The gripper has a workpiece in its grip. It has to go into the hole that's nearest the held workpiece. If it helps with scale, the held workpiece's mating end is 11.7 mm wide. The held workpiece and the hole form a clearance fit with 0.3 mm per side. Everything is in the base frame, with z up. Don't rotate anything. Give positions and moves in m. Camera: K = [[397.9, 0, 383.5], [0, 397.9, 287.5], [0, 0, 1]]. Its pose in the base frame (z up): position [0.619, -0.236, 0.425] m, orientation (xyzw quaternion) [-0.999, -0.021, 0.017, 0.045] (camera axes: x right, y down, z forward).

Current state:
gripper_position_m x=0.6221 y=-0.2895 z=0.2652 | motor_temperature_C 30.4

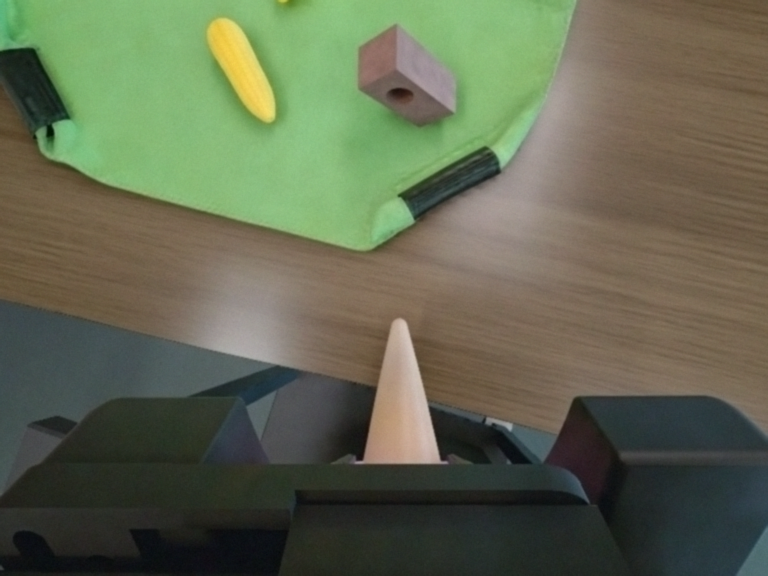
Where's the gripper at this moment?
x=0.6221 y=-0.2895 z=0.2652
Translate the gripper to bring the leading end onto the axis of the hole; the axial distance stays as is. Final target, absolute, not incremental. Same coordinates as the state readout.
x=0.6214 y=-0.2895 z=0.2646
